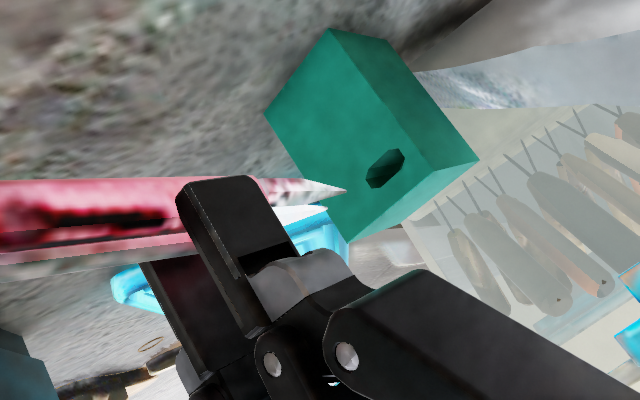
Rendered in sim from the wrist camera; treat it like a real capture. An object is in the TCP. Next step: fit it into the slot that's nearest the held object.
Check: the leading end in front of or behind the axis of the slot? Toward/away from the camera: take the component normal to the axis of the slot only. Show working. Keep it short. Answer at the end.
Leading end at (336, 199), slot at (384, 168)
Gap along the axis ≈ 45.0 mm
Pushed straight in, it lands at (399, 183)
Its miss has a component of 11.2 px toward the viewer
Scale that way ≈ 2.03 px/mm
Offset = 11.2 / 2.03 = 5.5 mm
=> In front
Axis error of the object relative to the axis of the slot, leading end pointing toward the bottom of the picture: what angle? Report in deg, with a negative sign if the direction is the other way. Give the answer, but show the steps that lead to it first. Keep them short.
Leading end at (336, 199)
50 mm back along its center line: (217, 208)
If it were straight, that would be at (225, 228)
The difference has a component of 20.5 px toward the top of the picture
At about 3.68 px/mm, that's 20.5 / 3.68 = 5.6 mm
Its tail end leans asin(5.6 / 50) = 6° that way, so its leading end points toward the bottom of the picture
=> +6
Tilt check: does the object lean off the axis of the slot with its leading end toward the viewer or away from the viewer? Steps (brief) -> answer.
If it were straight, the object would be seen about 38° from end-on
It's seen about 40° from end-on
Its tail end leans 40 - 38 = 2° away from the viewer, so its leading end points toward the viewer
=> Toward
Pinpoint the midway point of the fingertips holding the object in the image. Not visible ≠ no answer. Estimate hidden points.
(192, 215)
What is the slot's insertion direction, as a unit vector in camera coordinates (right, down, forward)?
[0.62, -0.15, 0.77]
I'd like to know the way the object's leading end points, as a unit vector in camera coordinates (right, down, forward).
[0.67, -0.05, 0.74]
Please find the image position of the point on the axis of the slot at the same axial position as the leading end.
(319, 181)
